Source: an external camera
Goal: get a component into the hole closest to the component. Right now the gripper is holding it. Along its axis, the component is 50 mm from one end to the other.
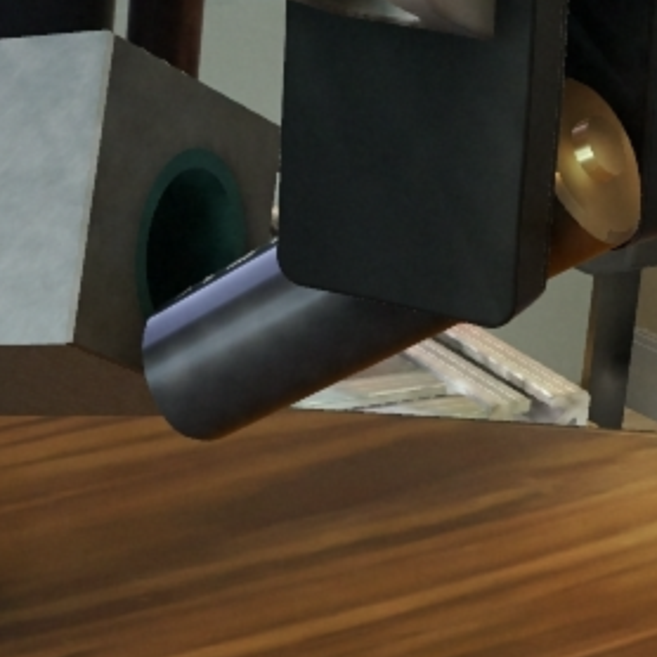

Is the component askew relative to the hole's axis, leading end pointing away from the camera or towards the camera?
away
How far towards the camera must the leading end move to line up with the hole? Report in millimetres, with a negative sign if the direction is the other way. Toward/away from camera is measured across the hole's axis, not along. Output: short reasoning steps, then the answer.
Leading end at [188, 373], hole at [191, 250]
Gap along the axis ≈ 5.2 mm
Pushed straight in, it lands at [142, 374]
Its miss has a component of 52.5 px towards the camera
Scale that way ≈ 6.35 px/mm
Offset = 52.5 / 6.35 = 8.3 mm
Answer: -8.3
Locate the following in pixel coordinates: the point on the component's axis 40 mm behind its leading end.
[517, 190]
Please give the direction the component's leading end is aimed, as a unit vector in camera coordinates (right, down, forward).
[-0.71, 0.35, 0.61]
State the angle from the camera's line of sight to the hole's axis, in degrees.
54 degrees
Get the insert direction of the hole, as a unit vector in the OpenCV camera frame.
[-0.84, -0.02, 0.54]
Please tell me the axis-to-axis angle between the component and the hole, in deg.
23 degrees
